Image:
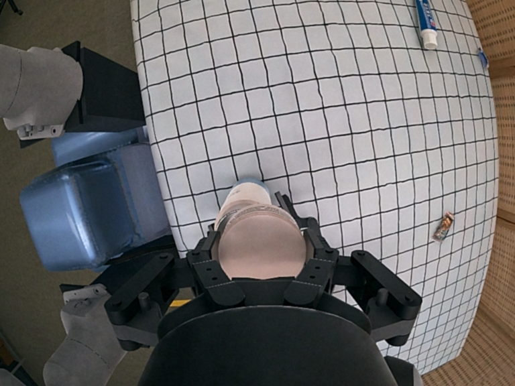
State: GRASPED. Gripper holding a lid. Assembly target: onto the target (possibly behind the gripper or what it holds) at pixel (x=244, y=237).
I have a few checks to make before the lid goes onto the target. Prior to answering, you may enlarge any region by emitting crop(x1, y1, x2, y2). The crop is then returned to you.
crop(190, 130, 370, 310)
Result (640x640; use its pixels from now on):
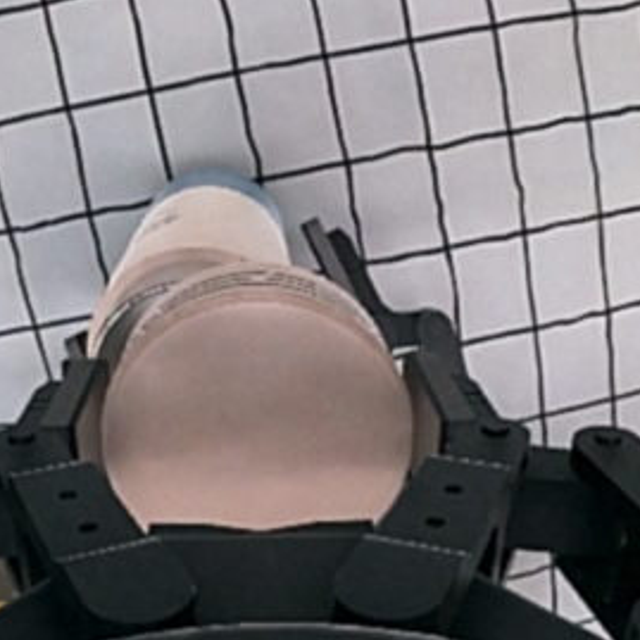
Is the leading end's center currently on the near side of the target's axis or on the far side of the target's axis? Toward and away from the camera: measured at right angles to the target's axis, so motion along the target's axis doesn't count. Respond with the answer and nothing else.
Near side
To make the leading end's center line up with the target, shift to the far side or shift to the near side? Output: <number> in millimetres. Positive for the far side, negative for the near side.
8.1
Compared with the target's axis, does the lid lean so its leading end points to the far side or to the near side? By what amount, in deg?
Far side, 3°
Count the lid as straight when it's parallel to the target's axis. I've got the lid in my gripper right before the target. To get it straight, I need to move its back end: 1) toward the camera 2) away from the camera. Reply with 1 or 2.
2
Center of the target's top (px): (193, 382)
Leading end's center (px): (255, 396)
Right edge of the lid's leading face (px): (392, 401)
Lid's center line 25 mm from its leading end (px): (257, 441)
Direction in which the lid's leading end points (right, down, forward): [0.00, -0.17, 0.99]
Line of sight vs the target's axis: 23°
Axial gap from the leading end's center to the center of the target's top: 25.9 mm
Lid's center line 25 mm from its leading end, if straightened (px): (258, 446)
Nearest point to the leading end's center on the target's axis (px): (187, 425)
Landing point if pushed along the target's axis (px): (253, 356)
